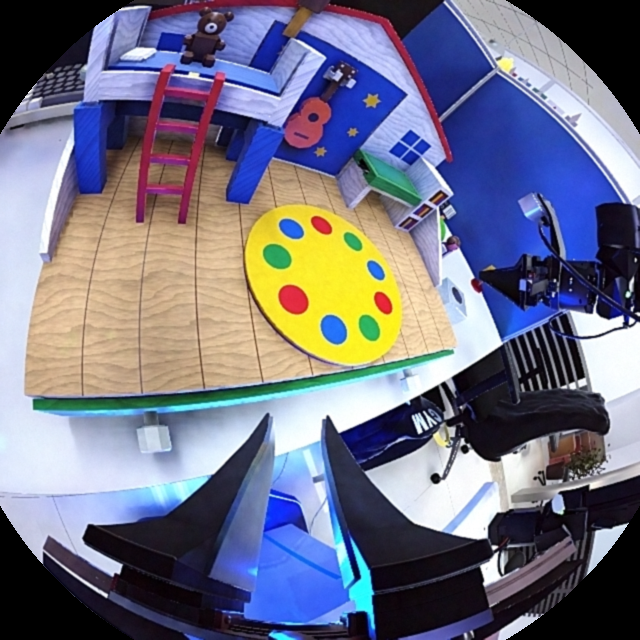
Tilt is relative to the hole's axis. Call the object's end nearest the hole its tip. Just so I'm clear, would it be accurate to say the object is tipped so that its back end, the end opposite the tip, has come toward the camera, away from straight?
Yes
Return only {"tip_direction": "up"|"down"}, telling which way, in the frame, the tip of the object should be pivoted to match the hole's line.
{"tip_direction": "up"}
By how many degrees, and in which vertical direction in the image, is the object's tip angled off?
7° down
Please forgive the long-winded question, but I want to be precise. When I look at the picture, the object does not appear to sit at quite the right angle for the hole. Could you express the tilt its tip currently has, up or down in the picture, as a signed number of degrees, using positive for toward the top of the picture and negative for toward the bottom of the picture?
-7°
